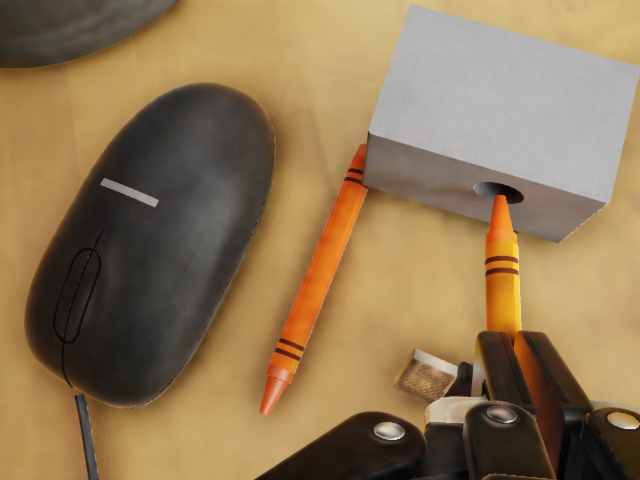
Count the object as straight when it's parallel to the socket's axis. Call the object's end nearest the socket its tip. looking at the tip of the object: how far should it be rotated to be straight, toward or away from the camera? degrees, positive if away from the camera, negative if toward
-4.8°
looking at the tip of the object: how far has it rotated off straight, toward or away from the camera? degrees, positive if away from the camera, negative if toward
+4.8°
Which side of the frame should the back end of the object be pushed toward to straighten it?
Left
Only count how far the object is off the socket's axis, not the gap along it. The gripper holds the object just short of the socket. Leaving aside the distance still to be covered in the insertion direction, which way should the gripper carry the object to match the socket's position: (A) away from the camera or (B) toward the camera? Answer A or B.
B
